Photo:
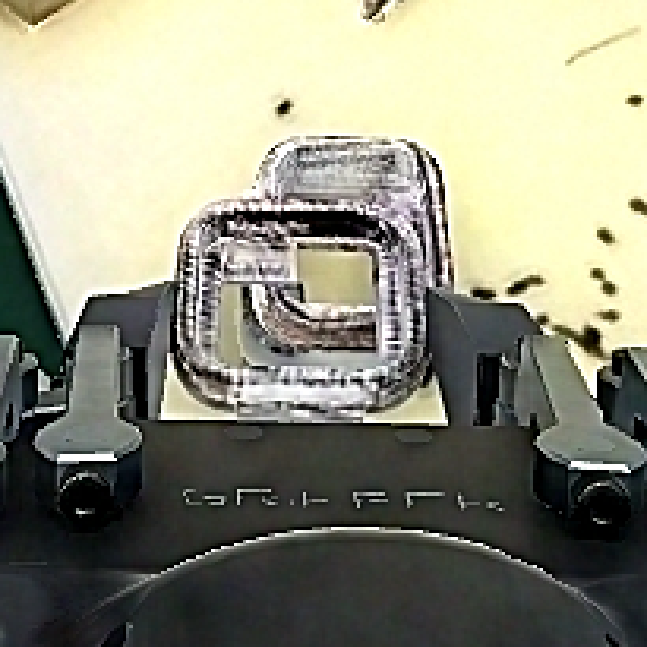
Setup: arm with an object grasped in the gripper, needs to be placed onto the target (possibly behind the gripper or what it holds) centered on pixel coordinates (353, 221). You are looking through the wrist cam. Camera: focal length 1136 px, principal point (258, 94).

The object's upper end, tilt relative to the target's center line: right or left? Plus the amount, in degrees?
0°
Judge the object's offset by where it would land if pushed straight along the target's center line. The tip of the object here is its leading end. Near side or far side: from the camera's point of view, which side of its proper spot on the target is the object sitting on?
Near side
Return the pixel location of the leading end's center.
(298, 314)
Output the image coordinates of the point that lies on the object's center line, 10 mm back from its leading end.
(300, 289)
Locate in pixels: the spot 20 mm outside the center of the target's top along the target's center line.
(361, 166)
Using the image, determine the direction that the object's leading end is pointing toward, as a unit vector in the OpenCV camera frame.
[-0.02, 0.63, 0.78]
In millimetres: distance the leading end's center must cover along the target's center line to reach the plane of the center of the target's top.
1 mm
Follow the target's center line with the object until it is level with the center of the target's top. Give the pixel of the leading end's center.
(298, 317)
